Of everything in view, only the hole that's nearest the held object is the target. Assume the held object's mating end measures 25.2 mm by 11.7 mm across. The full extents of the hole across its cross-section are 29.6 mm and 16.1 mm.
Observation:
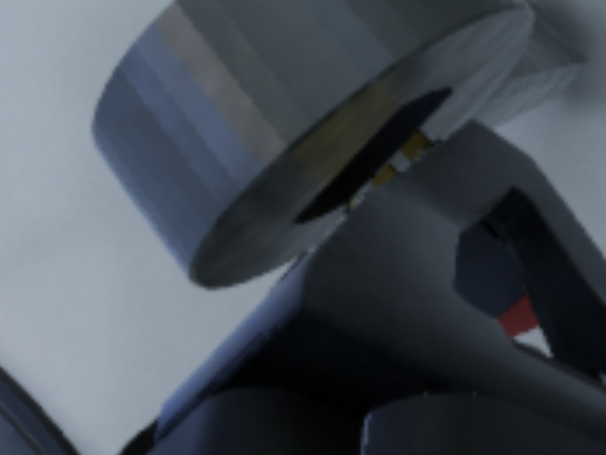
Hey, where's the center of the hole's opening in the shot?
(372, 158)
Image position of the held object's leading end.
(379, 172)
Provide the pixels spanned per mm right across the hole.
7.0
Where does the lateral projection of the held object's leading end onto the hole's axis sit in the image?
(378, 165)
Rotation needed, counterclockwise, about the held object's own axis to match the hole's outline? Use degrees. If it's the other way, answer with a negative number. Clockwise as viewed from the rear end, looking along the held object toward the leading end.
-8
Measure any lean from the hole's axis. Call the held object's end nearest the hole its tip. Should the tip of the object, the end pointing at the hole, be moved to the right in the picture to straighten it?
Yes
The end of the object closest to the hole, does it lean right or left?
It leans left.
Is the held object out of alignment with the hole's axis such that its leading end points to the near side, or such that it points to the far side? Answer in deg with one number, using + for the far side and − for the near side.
-5
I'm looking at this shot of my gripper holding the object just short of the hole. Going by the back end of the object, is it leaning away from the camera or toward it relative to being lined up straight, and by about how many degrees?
Away from the camera, 5°
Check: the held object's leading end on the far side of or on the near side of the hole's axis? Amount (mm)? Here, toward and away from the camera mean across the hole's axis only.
Can't tell exactly from this view: probably between 2 mm to the far side and 12 mm to the far side. I'd look again from closer, or from another side.
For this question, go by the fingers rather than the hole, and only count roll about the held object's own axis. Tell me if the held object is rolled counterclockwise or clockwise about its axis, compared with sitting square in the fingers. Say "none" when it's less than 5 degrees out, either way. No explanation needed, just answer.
Counterclockwise
